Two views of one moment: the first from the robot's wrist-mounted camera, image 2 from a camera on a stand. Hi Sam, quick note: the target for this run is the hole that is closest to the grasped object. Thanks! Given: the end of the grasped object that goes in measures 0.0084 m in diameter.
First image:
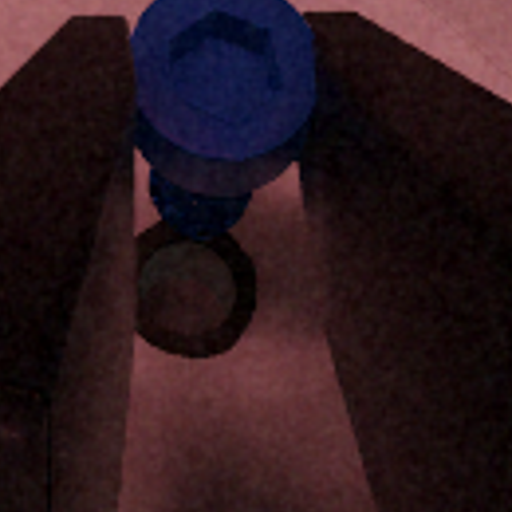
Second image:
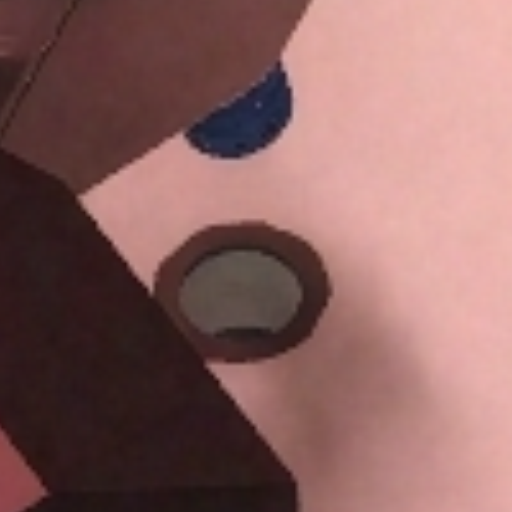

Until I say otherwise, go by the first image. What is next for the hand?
Tilt the grasped object's top 8° away from the viewer, pivoting on its leading end. Shift the grasped object 1 mm to the right. Then guide it straight in.
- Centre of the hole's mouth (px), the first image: [187, 285]
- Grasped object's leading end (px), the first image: [198, 186]
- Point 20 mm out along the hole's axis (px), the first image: [204, 193]
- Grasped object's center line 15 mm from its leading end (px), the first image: [211, 128]
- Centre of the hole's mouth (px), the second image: [240, 291]
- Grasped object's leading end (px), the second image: [236, 111]
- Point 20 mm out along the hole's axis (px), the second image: [232, 118]
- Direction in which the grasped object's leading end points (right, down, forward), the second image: [0.12, 0.57, 0.81]
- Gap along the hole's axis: 20 mm
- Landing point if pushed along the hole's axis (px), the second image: [244, 284]
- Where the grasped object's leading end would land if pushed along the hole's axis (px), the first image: [182, 279]
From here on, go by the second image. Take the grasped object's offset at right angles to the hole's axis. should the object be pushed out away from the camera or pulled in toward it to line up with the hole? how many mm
pulled in toward the camera, 1 mm
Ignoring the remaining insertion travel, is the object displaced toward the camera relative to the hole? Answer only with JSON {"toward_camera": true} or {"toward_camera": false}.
{"toward_camera": false}
